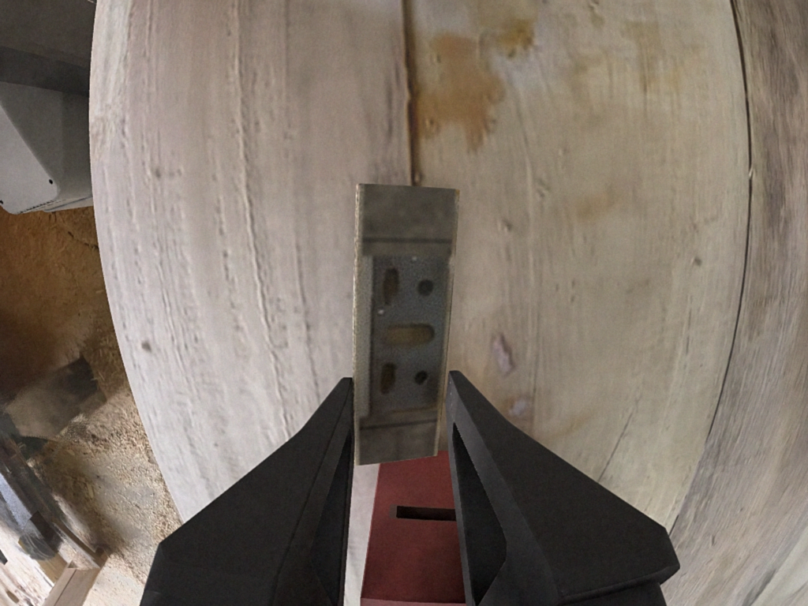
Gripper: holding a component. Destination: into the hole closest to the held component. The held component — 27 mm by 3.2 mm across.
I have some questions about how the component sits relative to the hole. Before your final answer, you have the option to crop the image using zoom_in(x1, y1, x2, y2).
zoom_in(150, 90, 640, 580)
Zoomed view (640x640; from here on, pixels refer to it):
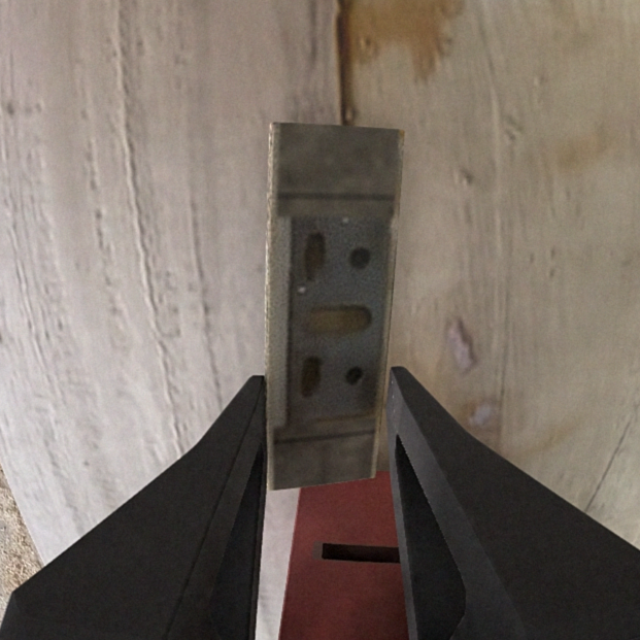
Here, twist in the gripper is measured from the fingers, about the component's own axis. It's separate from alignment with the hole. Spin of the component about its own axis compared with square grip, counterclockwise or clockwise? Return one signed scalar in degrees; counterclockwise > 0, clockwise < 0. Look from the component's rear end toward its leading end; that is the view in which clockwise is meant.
15
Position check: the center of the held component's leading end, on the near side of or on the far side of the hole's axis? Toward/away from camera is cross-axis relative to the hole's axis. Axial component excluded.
Far side
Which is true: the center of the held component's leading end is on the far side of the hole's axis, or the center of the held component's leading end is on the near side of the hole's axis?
Far side
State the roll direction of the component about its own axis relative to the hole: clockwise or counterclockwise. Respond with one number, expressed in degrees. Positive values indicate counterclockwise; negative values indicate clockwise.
18
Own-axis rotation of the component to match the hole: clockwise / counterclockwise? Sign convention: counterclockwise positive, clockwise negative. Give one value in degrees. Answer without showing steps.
-18
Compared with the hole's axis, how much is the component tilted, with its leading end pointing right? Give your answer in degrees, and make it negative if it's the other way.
2
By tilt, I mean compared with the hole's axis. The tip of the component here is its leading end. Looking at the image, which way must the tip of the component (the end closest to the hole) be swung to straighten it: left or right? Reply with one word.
left
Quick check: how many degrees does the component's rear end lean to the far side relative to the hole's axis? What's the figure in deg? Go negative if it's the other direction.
1
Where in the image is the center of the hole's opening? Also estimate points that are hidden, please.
(382, 554)
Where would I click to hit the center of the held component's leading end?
(321, 481)
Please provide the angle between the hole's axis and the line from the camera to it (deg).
45 degrees
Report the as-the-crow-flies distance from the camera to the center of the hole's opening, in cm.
13.6 cm
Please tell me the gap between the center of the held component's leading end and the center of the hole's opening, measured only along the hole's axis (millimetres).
16 mm
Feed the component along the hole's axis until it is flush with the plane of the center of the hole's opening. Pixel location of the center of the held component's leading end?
(317, 527)
